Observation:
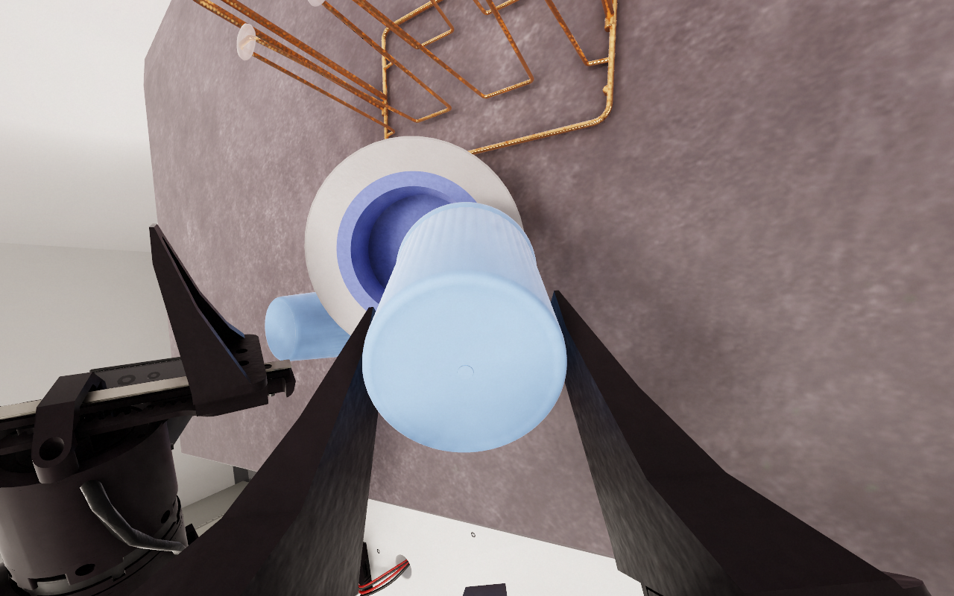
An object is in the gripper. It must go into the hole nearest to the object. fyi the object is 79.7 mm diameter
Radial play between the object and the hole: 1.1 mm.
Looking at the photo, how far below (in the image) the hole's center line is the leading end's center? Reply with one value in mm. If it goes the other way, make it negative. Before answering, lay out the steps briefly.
Leading end at (466,274), hole at (415,253)
Gap along the axis ≈ 22.2 mm
Pushed straight in, it lands at (467,271)
Its miss has a component of 17.7 px toward the bottom of the picture
Scale that way ≈ 1.58 px/mm
Offset = 17.7 / 1.58 = 11.2 mm
So: +11.2
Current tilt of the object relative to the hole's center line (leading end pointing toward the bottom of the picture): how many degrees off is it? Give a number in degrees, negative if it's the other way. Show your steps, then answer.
Leading end at (466,274)
50 mm back along its center line: (466,303)
If it were straight, that would be at (465,285)
The difference has a component of 18.6 px toward the bottom of the picture
At about 2.34 px/mm, that's 18.6 / 2.34 = 7.9 mm
Its tail end leans asin(7.9 / 50) = 9° that way, so its leading end points toward the top of the picture
So: -9
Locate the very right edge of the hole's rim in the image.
(480,253)
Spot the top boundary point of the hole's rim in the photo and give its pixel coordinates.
(413,186)
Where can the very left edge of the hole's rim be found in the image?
(350,253)
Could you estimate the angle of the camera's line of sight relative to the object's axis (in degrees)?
14
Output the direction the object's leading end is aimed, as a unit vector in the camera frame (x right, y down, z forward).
[-0.03, -0.32, 0.95]
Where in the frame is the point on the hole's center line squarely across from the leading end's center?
(409,254)
